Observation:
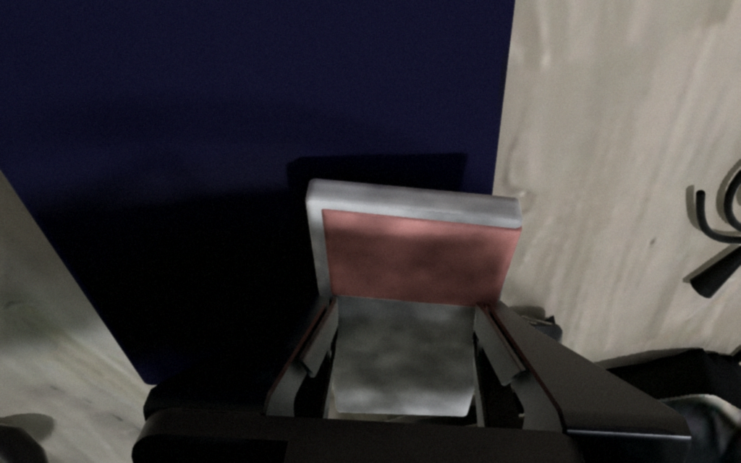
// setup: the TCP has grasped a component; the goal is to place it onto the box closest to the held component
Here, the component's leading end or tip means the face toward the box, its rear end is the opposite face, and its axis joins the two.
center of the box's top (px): (295,235)

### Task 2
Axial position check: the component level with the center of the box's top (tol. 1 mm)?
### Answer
no
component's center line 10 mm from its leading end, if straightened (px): (421,335)

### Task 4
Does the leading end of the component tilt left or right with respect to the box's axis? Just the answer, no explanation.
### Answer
right

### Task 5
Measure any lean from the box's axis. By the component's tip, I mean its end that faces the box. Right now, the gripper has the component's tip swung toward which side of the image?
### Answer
Right
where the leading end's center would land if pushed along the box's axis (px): (395,249)
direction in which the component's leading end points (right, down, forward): [0.07, -0.71, 0.70]

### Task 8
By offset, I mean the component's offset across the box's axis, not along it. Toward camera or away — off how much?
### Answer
18.4 mm away from the camera.
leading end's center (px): (412,305)
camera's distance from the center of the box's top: 18.2 cm

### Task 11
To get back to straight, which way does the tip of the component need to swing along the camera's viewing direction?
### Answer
Toward the camera

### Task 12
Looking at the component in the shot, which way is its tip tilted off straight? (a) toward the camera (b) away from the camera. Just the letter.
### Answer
b
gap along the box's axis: 21.4 mm
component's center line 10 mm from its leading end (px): (411,334)
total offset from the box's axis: 33.6 mm
